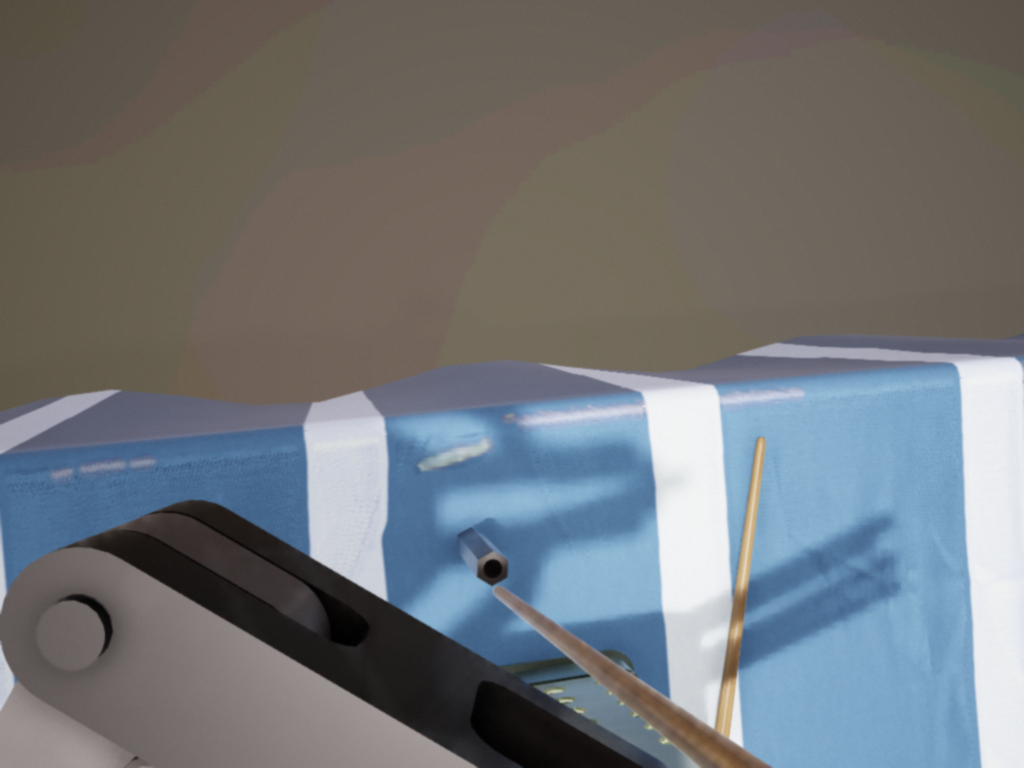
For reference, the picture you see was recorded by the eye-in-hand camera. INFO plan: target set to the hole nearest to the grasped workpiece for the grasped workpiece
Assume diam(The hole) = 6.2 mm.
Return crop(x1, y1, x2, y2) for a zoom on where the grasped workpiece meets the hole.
crop(460, 540, 560, 640)
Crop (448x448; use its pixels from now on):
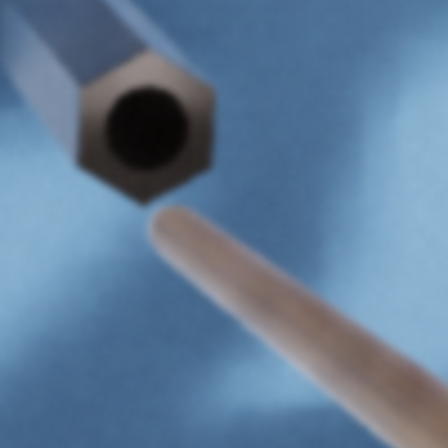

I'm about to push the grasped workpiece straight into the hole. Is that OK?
No. Swing the grasped workpiece's back end 6 degrees left, pivoting on its leading end. Move the grasped workpiece 0.7 mm right and 4.4 mm up in the image. Then slide it straight in.
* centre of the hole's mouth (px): (146, 128)
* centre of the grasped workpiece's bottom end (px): (166, 225)
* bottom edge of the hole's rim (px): (146, 170)
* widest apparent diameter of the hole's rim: 86 px
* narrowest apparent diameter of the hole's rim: 83 px
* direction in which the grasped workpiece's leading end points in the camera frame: [-0.28, 0.00, 0.96]
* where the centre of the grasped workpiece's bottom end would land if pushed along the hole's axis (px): (137, 188)
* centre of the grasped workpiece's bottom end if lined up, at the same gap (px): (176, 162)
